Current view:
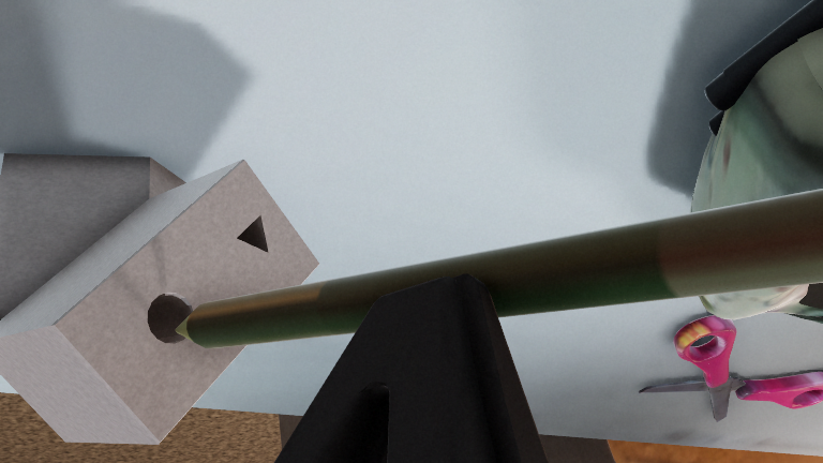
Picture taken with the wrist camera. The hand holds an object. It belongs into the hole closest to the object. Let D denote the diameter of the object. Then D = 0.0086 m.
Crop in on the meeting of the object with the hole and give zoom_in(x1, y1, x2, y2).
zoom_in(90, 250, 270, 430)
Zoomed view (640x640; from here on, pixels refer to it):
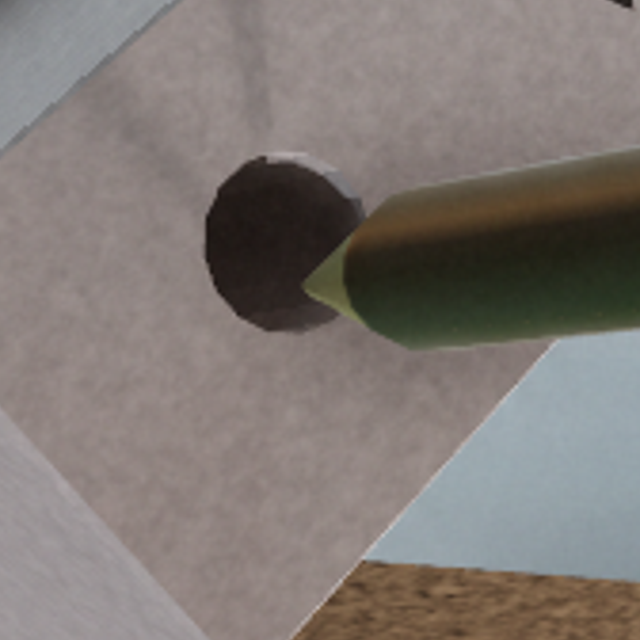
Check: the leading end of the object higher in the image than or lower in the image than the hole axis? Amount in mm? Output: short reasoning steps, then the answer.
Leading end at [309, 285], hole at [289, 242]
Gap along the axis ≈ 2.5 mm
Pushed straight in, it lands at [286, 289]
Its miss has a component of 46.4 px toward the bottom of the picture
Scale that way ≈ 17.92 px/mm
Offset = 46.4 / 17.92 = 2.6 mm
=> Lower, 2.6 mm
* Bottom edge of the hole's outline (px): [304, 333]
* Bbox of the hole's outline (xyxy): [204, 152, 370, 333]
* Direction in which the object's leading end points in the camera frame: [-0.72, 0.16, 0.68]
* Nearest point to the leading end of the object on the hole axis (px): [312, 237]
